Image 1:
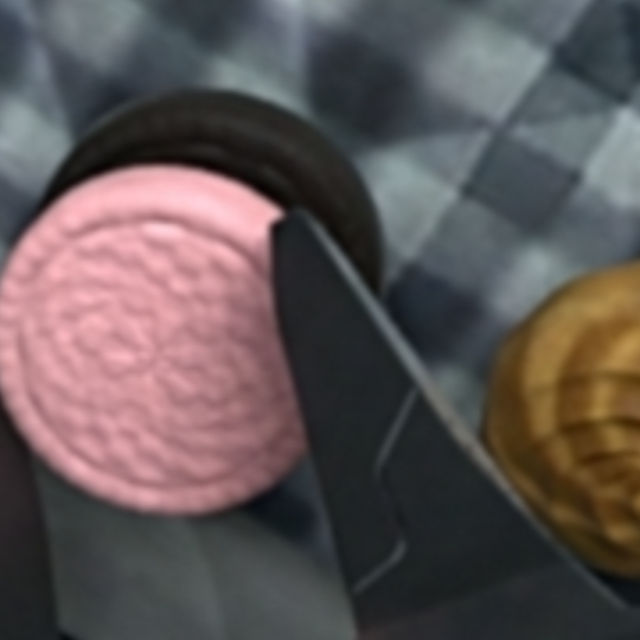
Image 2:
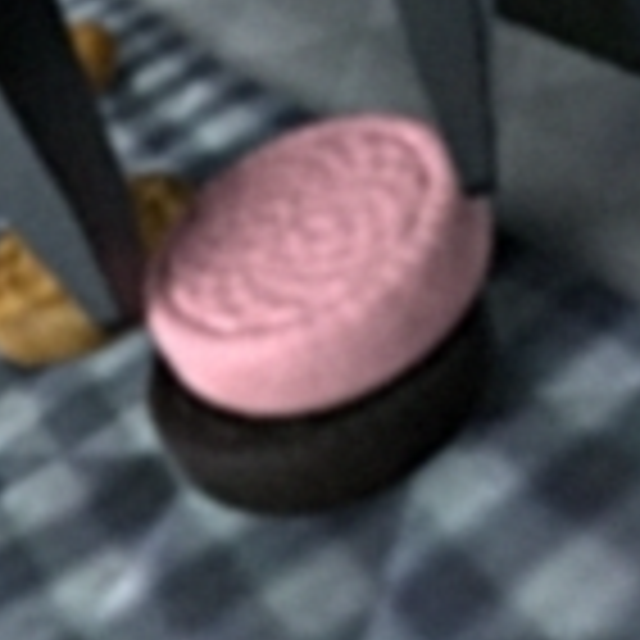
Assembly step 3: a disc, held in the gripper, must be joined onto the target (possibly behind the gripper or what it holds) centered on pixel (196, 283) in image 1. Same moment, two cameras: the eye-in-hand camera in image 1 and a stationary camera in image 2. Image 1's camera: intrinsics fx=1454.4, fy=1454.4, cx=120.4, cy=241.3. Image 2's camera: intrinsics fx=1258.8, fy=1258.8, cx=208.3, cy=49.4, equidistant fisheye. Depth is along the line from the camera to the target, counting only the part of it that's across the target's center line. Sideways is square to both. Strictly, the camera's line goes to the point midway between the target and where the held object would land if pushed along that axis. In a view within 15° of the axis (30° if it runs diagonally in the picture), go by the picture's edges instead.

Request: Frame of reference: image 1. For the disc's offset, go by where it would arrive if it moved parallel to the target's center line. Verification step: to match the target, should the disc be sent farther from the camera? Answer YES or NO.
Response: NO
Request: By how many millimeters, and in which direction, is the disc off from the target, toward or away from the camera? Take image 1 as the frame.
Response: 5.4 mm away from the camera
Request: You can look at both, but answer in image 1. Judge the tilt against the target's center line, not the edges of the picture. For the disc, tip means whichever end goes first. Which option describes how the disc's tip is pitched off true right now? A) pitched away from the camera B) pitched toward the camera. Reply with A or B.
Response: A
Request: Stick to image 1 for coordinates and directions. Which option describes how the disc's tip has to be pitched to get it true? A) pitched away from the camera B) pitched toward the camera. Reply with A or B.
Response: B
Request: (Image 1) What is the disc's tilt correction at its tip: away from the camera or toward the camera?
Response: The tip needs 5° toward the camera.
